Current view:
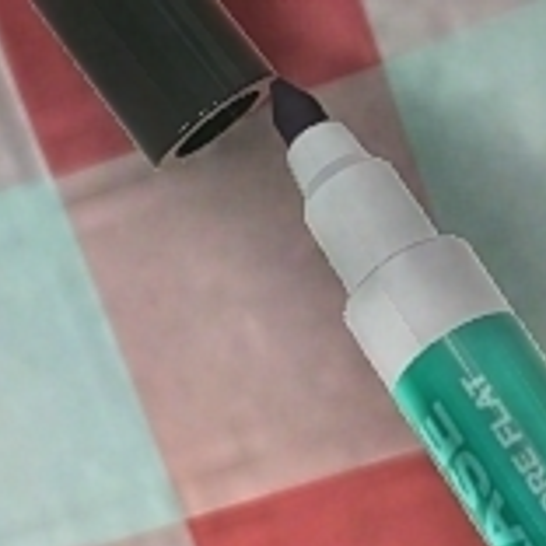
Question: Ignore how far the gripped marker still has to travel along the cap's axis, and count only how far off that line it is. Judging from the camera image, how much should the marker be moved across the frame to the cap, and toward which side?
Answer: 7.4 mm toward the left
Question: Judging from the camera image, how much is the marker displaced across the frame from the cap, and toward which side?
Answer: 7.4 mm toward the right
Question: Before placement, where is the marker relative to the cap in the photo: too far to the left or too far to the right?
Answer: It's too far to the right.
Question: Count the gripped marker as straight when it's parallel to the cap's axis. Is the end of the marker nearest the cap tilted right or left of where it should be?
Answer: right
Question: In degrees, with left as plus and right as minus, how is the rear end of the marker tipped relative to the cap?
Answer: +4°
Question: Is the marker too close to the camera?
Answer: Yes.
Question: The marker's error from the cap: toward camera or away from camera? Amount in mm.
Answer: Toward camera, 4.1 mm.
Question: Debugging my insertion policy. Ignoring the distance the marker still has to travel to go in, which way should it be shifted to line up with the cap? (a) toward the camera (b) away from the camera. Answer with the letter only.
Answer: b
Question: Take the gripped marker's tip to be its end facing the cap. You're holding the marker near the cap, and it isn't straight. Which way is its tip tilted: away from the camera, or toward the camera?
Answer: away
